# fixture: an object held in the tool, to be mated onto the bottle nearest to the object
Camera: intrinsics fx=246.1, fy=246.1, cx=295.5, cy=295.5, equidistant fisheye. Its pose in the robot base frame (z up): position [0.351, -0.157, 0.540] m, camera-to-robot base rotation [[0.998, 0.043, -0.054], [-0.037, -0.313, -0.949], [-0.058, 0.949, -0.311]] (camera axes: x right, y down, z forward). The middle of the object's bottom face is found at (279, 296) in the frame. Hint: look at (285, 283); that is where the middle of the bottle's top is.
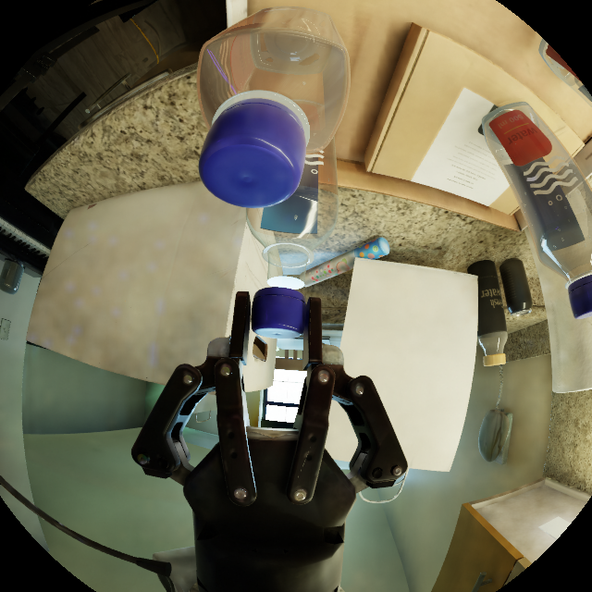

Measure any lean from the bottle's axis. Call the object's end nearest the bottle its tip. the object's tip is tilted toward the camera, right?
no
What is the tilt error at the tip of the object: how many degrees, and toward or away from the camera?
3.9° away from the camera
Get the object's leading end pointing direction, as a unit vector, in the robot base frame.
[-0.01, -0.07, -1.00]
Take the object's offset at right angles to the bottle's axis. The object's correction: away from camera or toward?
Away from the camera.
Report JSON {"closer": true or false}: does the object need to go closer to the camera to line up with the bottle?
{"closer": false}
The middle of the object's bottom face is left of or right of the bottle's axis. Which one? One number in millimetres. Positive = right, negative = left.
-3
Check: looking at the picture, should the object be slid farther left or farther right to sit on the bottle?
Farther right
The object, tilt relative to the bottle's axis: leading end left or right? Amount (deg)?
left, 0.2°
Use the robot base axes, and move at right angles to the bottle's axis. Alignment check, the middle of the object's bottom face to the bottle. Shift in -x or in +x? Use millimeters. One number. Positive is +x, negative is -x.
2
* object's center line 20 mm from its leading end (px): (277, 330)
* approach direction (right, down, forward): [0.06, -0.95, 0.31]
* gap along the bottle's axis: 10 mm
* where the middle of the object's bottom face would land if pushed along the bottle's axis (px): (281, 281)
